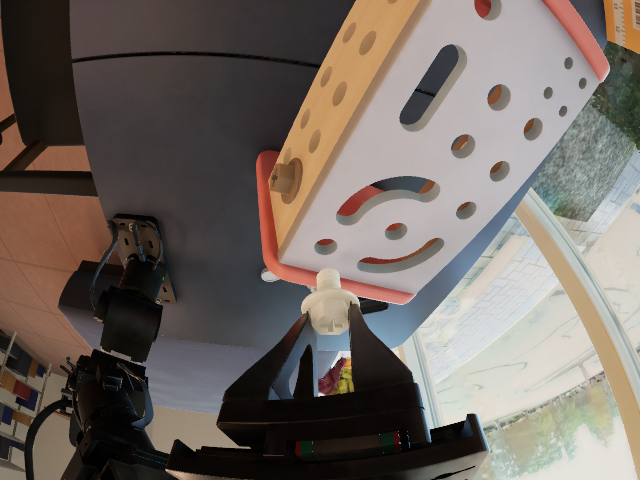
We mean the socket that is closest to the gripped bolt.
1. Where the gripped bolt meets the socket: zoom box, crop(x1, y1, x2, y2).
crop(250, 230, 420, 400)
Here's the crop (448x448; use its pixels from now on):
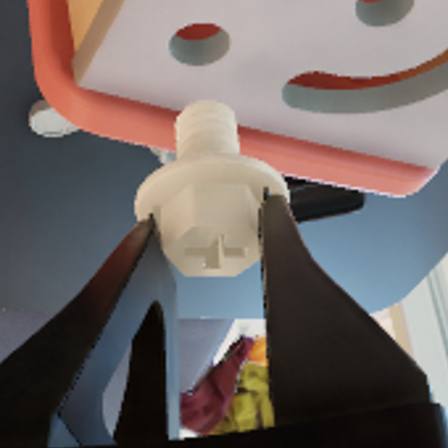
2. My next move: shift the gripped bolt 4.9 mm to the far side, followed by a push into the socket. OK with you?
No. That move goes the wrong way. Tilt the gripped bolt's tail end 5° to the far side, pivoting on its leading end. Move the gripped bolt 4.9 mm to the near side. Then guide it straight in.
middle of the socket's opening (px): (199, 45)
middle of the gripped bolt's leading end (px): (206, 115)
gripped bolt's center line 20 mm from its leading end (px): (212, 182)
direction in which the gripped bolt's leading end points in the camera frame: [-0.04, -0.65, 0.76]
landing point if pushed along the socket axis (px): (199, 58)
